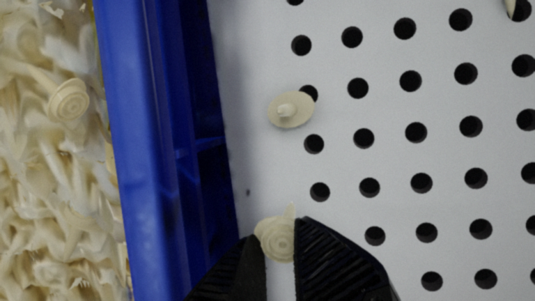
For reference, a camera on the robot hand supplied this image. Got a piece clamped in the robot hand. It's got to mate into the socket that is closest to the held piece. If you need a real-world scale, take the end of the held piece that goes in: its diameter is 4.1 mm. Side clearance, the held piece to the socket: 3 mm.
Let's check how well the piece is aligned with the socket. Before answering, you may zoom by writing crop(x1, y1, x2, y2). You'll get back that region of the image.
crop(250, 150, 350, 250)
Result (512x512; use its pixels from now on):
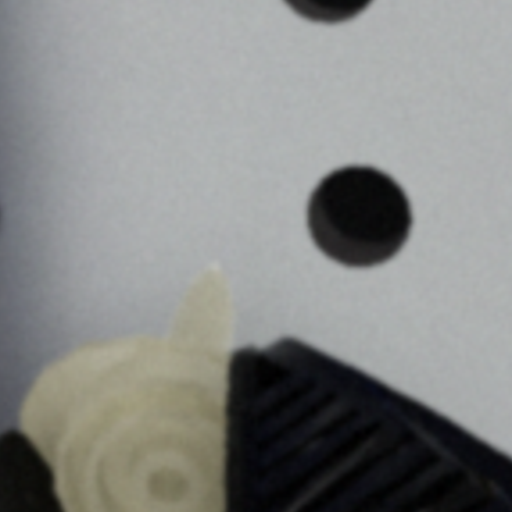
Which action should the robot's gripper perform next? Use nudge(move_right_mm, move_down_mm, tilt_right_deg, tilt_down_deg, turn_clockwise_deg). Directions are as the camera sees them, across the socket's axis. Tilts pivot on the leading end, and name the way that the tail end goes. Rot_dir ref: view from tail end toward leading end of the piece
nudge(9.5, 1.3, -4, -12, 0)
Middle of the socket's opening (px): (359, 216)
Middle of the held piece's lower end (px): (216, 261)
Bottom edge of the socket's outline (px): (358, 267)
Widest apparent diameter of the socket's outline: 105 px
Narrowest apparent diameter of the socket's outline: 100 px
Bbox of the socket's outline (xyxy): [307, 166, 410, 267]
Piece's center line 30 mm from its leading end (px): (180, 427)
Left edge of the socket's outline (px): (306, 214)
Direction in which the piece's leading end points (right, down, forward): [0.14, -0.32, 0.94]
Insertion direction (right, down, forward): [0.21, -0.11, 0.97]
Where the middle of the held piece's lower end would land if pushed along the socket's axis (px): (263, 199)
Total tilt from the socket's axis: 13°
